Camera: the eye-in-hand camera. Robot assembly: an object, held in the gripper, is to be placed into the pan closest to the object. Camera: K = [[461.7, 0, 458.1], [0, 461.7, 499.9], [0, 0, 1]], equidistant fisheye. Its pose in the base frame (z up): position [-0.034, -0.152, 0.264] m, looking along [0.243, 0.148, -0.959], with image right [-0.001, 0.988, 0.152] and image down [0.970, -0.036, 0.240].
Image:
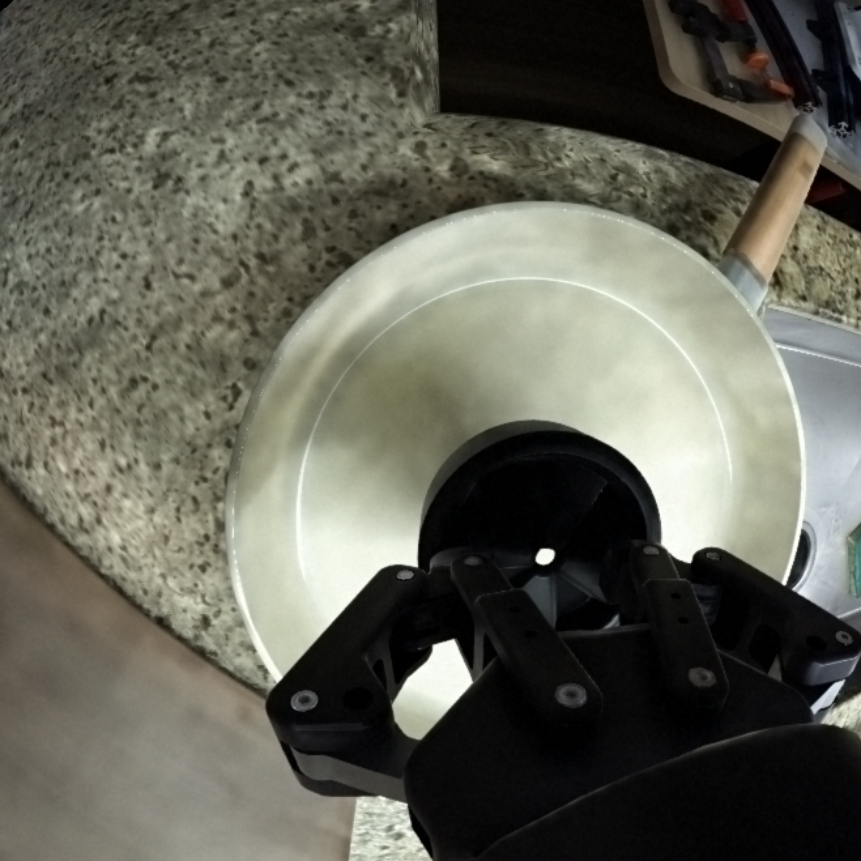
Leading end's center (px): [529, 529]
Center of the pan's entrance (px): [579, 551]
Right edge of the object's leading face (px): [630, 527]
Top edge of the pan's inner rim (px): [585, 212]
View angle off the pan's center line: 31°
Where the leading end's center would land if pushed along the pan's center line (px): [526, 525]

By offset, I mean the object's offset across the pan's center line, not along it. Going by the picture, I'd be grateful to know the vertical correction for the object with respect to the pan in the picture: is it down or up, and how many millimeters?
Down, 12.8 mm

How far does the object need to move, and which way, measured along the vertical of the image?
12.8 mm toward the bottom

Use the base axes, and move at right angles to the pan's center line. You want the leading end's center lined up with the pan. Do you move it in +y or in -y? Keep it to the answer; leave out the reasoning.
+y

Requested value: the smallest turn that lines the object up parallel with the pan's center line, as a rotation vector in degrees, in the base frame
[-6, -2, 0]

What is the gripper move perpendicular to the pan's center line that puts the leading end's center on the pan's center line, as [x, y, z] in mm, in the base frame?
[12.7, 24.1, 0.0]

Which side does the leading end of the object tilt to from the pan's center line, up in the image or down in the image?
Up

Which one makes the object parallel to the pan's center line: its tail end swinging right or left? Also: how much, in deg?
Right, 6°

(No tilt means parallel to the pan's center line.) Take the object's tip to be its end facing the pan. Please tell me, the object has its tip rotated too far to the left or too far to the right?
Too far to the right.

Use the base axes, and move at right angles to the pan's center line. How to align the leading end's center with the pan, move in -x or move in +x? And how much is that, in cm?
+x, 1.27 cm
